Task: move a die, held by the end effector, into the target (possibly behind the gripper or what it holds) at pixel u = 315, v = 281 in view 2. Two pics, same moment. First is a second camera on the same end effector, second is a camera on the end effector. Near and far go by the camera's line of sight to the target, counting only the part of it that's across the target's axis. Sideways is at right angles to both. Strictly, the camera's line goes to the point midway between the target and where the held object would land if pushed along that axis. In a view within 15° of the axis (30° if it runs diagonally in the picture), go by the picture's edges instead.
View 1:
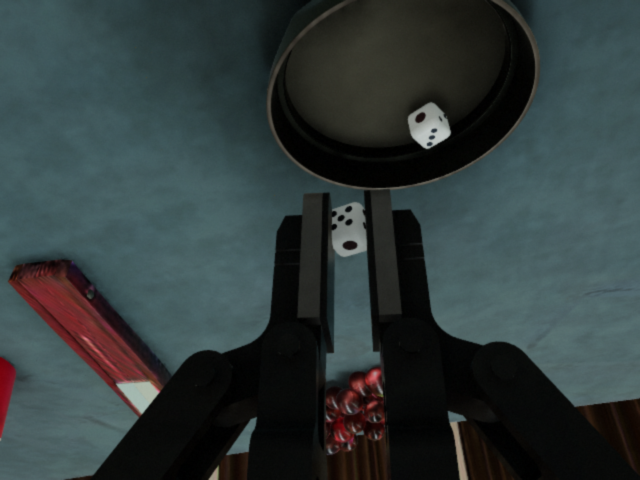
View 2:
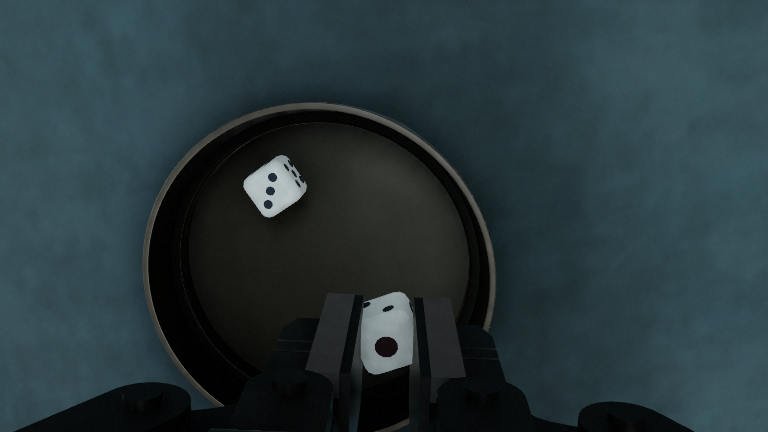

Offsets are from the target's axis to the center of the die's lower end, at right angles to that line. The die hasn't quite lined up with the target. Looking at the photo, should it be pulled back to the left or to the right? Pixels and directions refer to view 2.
It should be pulled back to the left.
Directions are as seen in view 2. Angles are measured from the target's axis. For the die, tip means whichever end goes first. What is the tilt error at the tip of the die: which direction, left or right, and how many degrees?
Left, 6°
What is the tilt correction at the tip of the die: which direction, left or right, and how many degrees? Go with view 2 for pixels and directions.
Right, 6°
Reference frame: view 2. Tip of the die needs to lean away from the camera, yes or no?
Yes
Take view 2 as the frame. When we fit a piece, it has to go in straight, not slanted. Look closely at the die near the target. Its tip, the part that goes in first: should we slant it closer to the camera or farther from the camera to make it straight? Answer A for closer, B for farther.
B
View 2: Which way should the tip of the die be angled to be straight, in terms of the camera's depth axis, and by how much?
Away from the camera, 4°
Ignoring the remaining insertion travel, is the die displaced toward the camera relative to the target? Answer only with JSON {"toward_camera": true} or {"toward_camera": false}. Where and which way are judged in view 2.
{"toward_camera": true}
